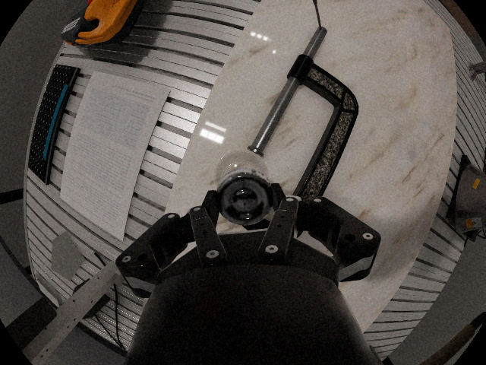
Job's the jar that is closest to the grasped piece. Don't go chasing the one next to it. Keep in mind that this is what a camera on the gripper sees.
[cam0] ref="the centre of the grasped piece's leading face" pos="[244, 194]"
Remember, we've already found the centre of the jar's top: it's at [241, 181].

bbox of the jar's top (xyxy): [220, 160, 262, 202]
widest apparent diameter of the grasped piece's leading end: 56 px
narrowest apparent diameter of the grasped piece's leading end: 52 px
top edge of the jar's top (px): [241, 160]
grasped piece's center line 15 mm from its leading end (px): [244, 201]
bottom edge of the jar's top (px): [241, 202]
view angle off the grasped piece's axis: 22.6°
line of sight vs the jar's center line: 7.2°
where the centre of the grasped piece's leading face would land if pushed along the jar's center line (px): [244, 188]
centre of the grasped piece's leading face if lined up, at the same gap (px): [241, 187]

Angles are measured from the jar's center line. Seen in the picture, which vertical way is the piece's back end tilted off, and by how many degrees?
Down, 11.4°

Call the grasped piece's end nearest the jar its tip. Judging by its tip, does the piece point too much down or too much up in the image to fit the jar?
up

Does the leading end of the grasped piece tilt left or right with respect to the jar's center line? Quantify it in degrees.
right, 1.2°

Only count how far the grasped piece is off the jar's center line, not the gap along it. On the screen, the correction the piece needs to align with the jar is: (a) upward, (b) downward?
(a) upward

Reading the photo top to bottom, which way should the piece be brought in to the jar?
Toward the top
